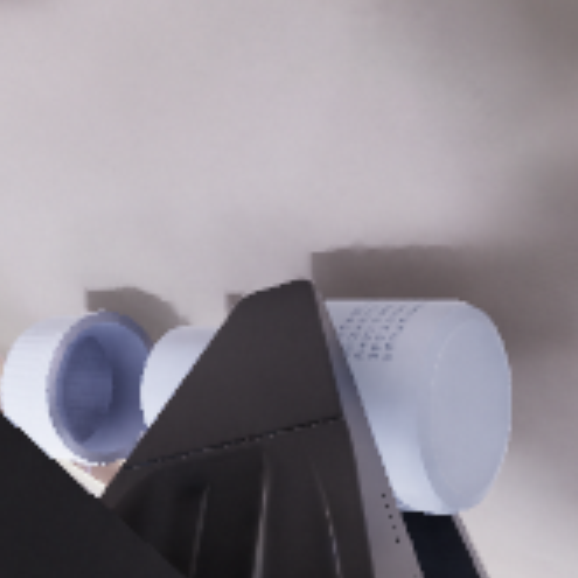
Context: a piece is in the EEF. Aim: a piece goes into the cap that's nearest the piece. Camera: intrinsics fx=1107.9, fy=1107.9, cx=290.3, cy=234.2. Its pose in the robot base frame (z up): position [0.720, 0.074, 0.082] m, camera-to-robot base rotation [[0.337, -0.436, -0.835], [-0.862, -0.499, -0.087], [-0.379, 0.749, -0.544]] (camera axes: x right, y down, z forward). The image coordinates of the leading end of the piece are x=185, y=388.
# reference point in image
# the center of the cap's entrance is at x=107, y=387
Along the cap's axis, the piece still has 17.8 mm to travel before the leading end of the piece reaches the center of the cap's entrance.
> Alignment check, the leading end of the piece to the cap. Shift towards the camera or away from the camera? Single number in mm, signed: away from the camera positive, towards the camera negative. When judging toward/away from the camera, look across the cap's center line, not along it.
-0.1
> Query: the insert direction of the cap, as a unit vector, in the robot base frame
[-0.82, 0.57, 0.00]
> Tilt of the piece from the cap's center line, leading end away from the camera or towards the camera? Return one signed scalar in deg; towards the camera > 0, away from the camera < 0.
4
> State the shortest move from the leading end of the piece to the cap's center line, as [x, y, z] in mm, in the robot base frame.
[0.0, 0.0, 0.1]
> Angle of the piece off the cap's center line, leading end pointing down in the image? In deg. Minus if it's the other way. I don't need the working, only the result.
-2
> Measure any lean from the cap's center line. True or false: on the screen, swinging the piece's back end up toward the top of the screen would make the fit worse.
False
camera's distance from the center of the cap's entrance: 18.4 cm
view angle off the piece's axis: 48°
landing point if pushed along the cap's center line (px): x=107, y=387
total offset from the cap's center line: 0.1 mm
